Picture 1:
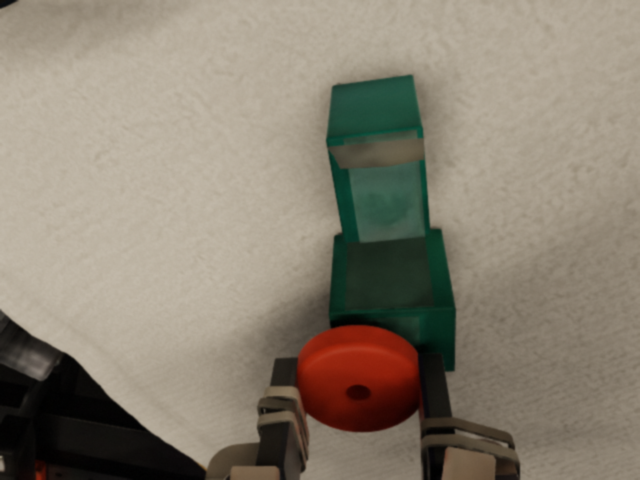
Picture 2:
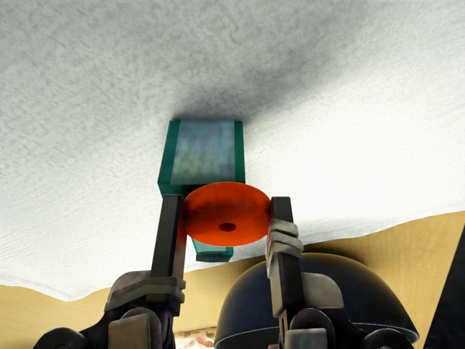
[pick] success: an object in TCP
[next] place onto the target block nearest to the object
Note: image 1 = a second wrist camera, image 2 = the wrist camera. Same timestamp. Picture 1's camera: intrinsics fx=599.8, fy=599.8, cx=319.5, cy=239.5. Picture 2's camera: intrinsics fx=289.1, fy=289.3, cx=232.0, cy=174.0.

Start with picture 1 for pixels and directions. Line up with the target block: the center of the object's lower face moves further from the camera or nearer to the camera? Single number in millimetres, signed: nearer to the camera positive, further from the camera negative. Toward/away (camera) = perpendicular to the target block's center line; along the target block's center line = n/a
+4
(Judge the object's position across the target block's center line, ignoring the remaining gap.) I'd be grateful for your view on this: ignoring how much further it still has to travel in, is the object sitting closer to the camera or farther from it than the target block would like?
farther
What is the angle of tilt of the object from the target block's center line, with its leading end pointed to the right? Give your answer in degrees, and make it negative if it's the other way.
+1
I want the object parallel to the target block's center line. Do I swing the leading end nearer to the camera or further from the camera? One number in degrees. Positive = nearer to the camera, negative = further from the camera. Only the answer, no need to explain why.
0
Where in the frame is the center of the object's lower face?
(359, 368)
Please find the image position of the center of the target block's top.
(393, 346)
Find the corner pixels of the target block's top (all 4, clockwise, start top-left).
(328, 316), (455, 310), (454, 375), (338, 379)
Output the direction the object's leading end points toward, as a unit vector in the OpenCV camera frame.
[0.07, -0.58, 0.81]
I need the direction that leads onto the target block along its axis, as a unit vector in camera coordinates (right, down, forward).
[0.06, -0.59, 0.81]
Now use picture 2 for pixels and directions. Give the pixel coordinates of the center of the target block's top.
(203, 202)
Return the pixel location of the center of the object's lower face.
(227, 207)
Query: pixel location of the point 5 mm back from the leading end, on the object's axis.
(227, 218)
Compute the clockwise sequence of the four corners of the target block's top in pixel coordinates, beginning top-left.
(157, 184), (245, 183), (243, 218), (168, 219)
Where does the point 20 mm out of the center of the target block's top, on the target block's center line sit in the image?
(200, 246)
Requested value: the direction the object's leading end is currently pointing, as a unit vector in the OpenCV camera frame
[-0.02, -0.77, 0.64]
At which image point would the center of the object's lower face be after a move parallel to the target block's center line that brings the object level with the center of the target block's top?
(227, 198)
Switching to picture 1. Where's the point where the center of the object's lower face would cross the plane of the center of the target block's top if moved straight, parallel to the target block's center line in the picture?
(359, 356)
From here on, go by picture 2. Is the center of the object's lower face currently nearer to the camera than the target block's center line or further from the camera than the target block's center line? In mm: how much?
Nearer, 4 mm
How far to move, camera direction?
4 mm away from the camera.
